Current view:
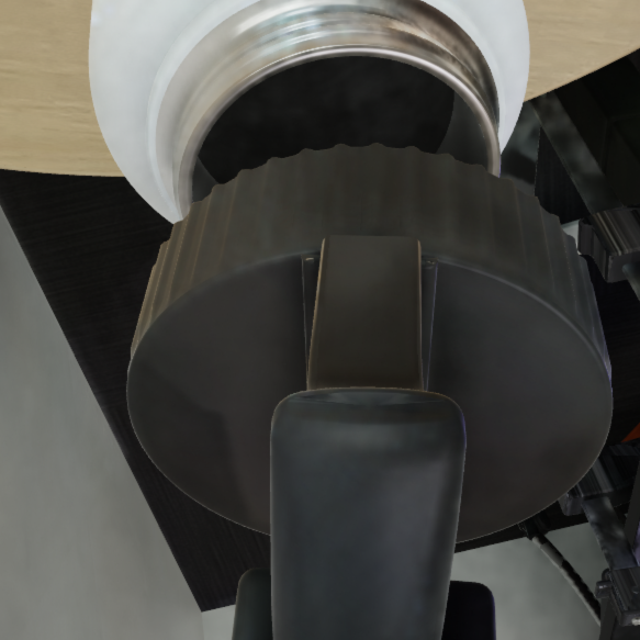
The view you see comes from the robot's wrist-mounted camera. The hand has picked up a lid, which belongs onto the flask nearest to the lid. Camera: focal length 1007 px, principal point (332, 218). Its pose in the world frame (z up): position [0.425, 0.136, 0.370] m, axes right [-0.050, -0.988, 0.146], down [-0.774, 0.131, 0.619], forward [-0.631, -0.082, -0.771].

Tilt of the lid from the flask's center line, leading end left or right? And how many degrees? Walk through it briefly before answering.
Leading end at (369, 317)
50 mm back along its center line: (361, 627)
If it were straight, that would be at (443, 613)
The difference has a component of 83.7 px left
At about 8.49 px/mm, that's 83.7 / 8.49 = 9.9 mm
Its rear end leans asin(9.9 / 50) = 11° that way, so its leading end points right
Final answer: 11° right
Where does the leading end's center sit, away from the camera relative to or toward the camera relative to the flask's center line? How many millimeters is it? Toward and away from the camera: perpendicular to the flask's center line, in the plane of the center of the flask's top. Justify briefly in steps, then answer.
Leading end at (369, 317), flask at (343, 190)
Gap along the axis ≈ 29.9 mm
Pushed straight on, it lands at (340, 200)
Its miss has a component of 9.4 px away from the camera
Scale that way ≈ 4.41 px/mm
Offset = 9.4 / 4.41 = 2.1 mm
Final answer: 2.1 mm away
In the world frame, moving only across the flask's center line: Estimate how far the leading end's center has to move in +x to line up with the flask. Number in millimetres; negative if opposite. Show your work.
Move right ≈ 1.0 mm, along [0.15, -0.99, 0.00]
Move away from the camera ≈ -2.1 mm, along [-0.99, -0.15, 0.00]
x: 1.0 × 0.15 + -2.1 × -0.99 = 2.2 mm
Final answer: 2.2
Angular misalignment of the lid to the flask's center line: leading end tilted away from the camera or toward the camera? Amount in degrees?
0°
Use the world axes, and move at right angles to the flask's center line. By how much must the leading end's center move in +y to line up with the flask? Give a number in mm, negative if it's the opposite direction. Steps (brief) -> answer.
Move right ≈ 1.0 mm, along [0.15, -0.99, 0.00]
Move away from the camera ≈ -2.1 mm, along [-0.99, -0.15, 0.00]
y: 1.0 × -0.99 + -2.1 × -0.15 = -0.7 mm
Final answer: -0.7
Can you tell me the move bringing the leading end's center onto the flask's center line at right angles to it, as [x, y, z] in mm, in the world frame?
[2.3, -0.6, 0.0]
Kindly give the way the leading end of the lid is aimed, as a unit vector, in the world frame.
[0.04, -0.19, -0.98]
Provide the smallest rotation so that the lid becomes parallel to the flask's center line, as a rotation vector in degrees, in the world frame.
[11, 2, 0]
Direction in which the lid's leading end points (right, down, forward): [0.05, -0.66, 0.75]
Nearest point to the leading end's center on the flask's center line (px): (372, 306)
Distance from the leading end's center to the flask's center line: 2.4 mm
